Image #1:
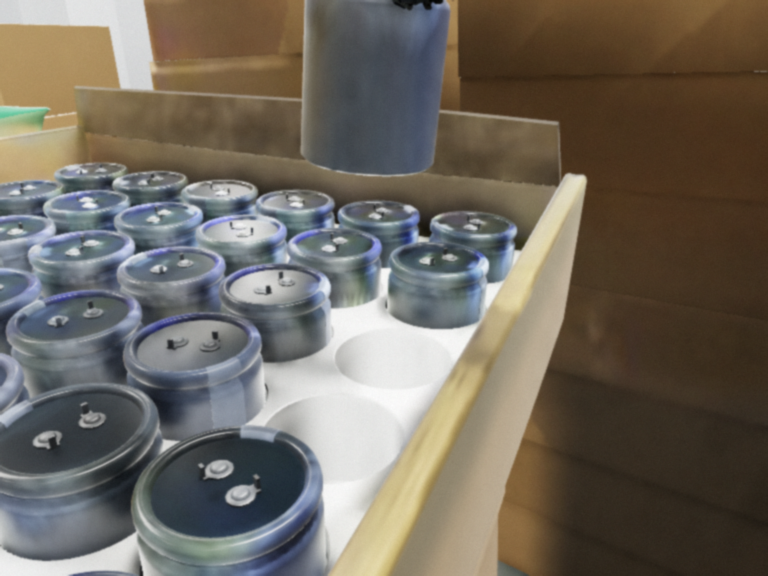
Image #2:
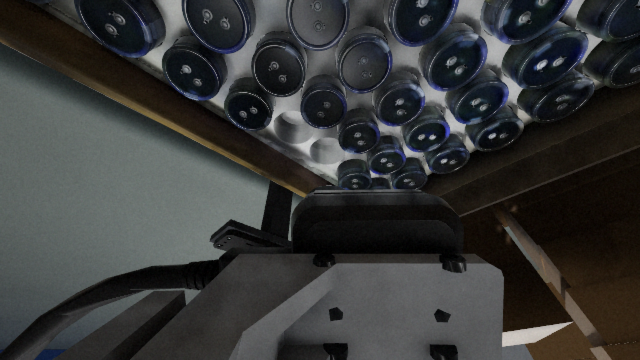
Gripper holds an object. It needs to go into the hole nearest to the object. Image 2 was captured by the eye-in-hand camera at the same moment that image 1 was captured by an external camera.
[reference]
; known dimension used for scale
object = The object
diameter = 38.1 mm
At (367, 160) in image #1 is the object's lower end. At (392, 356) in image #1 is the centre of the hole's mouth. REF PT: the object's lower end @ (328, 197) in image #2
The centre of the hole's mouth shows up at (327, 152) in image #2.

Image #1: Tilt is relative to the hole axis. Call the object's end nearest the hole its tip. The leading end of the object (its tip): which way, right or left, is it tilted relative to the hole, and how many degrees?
Left, 3.5°

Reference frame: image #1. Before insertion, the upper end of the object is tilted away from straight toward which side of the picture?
Right

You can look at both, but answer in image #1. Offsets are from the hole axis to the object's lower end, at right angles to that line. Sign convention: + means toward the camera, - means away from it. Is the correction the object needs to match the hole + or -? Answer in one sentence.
The correction is -.

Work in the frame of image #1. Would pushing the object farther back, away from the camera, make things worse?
No

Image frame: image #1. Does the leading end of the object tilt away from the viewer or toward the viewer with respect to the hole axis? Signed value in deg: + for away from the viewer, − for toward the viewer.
-0.7

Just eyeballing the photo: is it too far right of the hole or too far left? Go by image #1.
It's too far left.

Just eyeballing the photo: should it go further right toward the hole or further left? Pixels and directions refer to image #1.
It should go further right.
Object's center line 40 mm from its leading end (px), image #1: (377, 9)
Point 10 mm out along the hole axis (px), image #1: (393, 330)
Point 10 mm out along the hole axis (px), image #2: (327, 158)
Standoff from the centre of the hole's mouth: 67.4 mm
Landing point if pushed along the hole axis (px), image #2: (327, 145)
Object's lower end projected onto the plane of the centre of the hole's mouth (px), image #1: (365, 361)

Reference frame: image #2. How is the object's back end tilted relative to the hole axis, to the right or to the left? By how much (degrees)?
Left, 0.7 degrees
